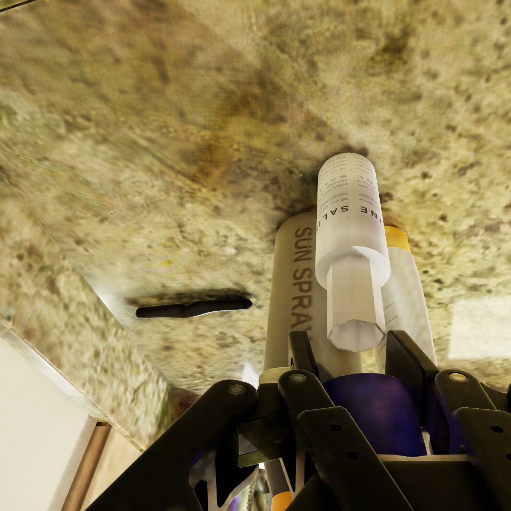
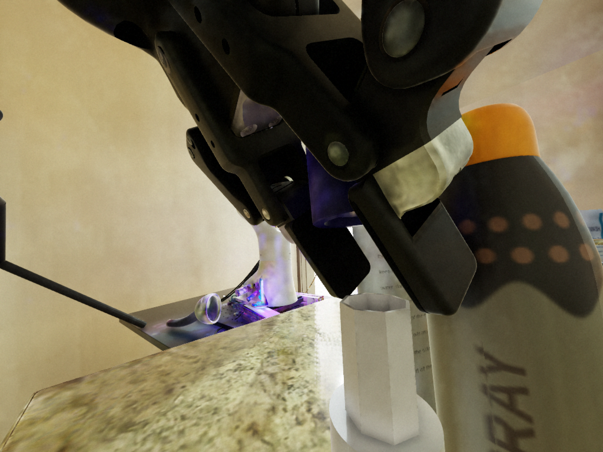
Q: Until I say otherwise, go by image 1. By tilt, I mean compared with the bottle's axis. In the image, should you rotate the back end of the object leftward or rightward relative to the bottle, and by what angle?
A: Leftward, 6°

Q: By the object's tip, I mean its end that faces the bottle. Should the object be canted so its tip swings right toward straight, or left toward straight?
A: Right

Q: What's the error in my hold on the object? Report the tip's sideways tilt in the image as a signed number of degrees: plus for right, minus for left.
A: -6°

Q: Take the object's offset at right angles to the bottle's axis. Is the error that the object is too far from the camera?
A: No

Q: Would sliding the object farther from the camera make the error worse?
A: No

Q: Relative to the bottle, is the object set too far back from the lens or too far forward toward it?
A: Too far forward toward the lens, 3.8 mm.
